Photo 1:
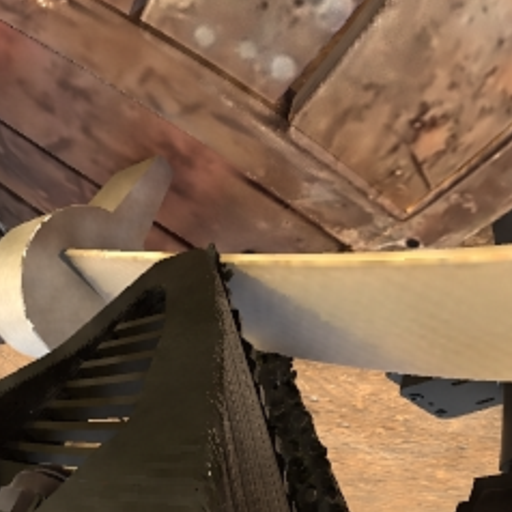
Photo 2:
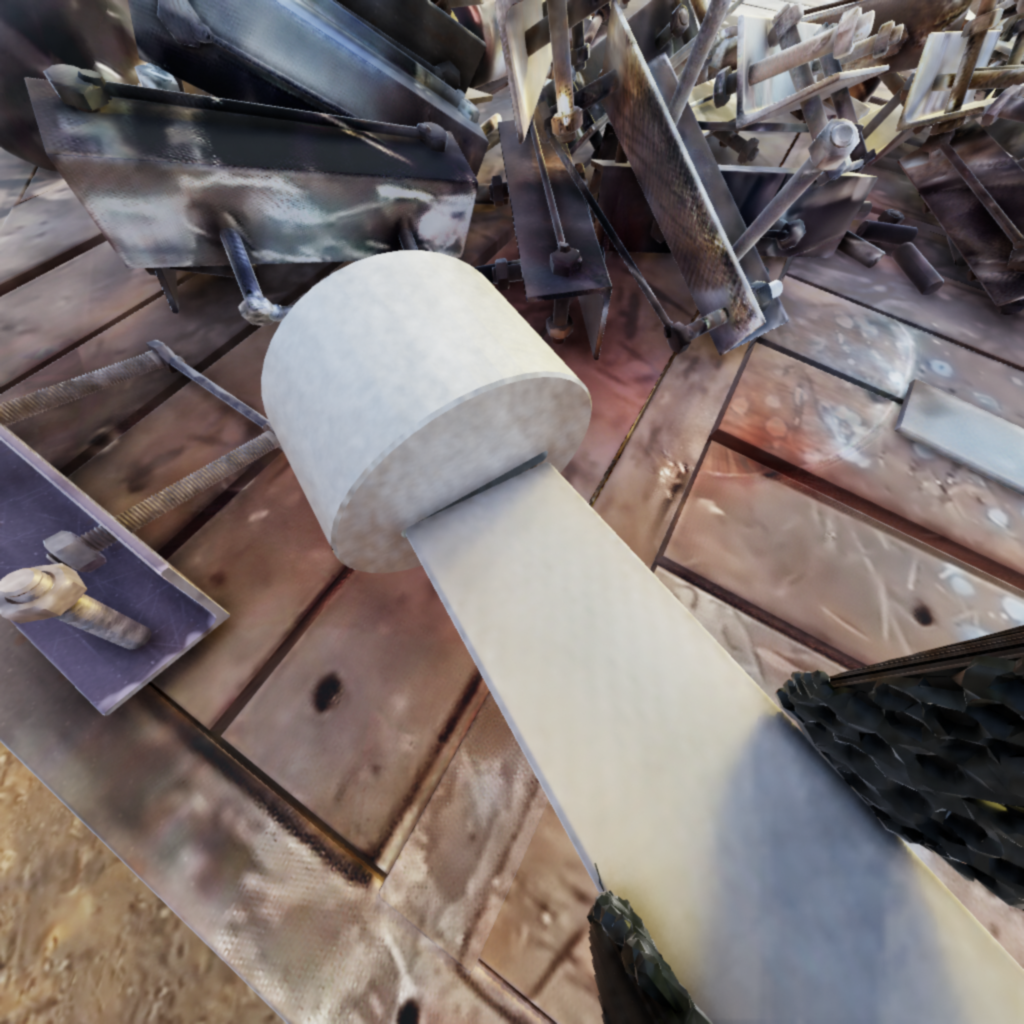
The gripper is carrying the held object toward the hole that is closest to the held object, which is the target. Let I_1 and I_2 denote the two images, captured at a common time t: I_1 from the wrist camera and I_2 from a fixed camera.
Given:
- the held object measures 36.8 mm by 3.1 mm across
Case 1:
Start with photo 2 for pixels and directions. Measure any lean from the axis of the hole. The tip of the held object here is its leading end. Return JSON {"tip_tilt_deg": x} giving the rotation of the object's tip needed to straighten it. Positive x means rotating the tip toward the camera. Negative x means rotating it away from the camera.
{"tip_tilt_deg": 11}
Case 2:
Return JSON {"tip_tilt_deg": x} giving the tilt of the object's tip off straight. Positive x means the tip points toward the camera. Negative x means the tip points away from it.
{"tip_tilt_deg": -11}
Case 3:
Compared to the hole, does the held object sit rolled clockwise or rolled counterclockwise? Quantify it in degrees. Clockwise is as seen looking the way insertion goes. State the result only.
5° clockwise
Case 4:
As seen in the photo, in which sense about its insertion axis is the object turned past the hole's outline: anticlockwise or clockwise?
clockwise
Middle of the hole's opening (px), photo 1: (94, 284)
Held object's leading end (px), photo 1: (95, 285)
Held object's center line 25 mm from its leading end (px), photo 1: (133, 292)
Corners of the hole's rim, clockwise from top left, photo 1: (63, 246), (128, 309), (123, 318), (57, 255)
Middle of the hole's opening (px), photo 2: (479, 492)
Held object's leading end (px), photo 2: (481, 495)
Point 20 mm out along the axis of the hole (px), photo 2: (529, 565)
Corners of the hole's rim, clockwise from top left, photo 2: (399, 532), (548, 448), (546, 459), (404, 539)
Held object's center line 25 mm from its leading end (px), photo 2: (547, 584)
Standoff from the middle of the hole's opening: 1.2 mm
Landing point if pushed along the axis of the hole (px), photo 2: (479, 491)
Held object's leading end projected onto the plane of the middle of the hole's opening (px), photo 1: (93, 285)
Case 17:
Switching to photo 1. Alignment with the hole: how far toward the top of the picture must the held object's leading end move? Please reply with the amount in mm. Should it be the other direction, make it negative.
0.5
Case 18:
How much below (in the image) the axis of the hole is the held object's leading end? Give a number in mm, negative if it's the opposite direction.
0.5
